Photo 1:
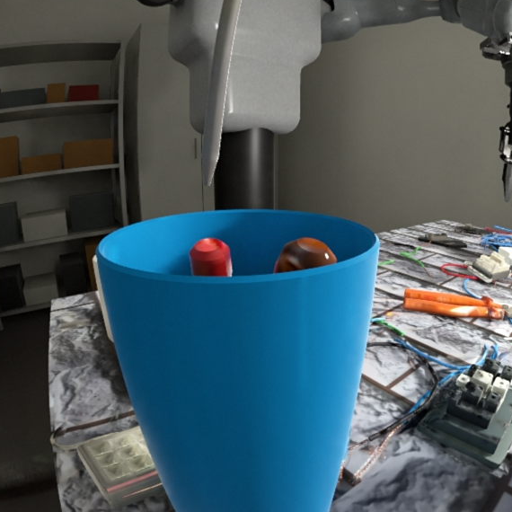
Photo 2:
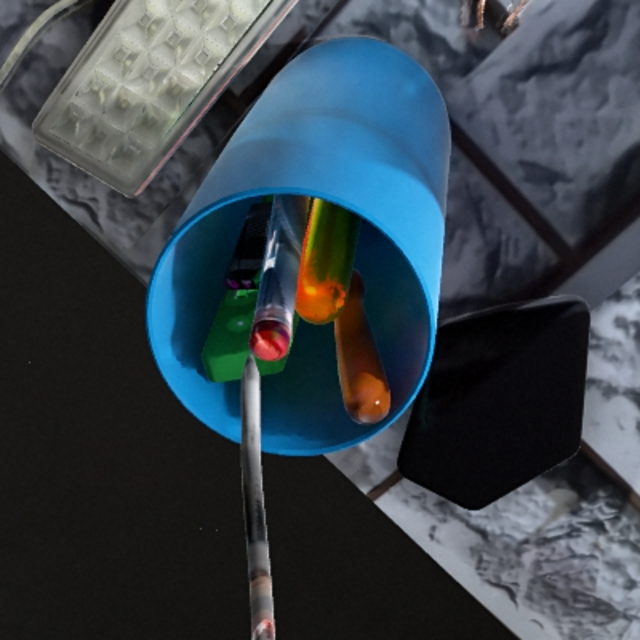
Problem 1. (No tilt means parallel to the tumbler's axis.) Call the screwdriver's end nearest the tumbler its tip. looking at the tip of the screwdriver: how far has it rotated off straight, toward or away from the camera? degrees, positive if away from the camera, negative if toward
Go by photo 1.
+8°
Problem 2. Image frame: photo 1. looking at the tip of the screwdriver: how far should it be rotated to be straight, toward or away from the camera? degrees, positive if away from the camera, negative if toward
-8°
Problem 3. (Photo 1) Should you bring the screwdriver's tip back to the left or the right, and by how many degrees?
The right, 12°
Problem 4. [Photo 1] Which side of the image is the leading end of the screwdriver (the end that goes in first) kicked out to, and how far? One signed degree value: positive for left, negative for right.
12°
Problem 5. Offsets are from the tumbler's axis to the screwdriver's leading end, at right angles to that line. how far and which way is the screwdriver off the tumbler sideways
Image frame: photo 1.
8.6 mm left
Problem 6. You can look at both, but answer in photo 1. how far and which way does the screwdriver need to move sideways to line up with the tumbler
8.6 mm right
